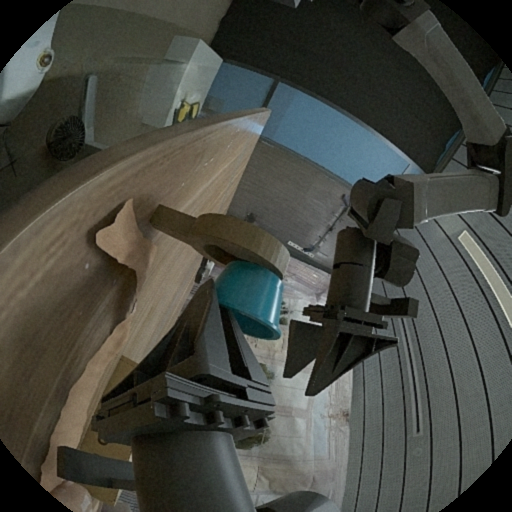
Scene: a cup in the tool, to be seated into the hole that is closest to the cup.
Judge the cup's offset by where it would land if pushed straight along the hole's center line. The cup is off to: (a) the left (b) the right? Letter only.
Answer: b

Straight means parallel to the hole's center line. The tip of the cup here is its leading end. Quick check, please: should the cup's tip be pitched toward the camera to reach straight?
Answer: Yes

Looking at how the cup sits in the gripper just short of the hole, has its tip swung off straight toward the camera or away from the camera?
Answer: Its tip has swung 13° away from the camera.

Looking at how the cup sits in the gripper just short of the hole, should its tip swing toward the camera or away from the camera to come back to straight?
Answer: Its tip should swing 13° toward the camera.
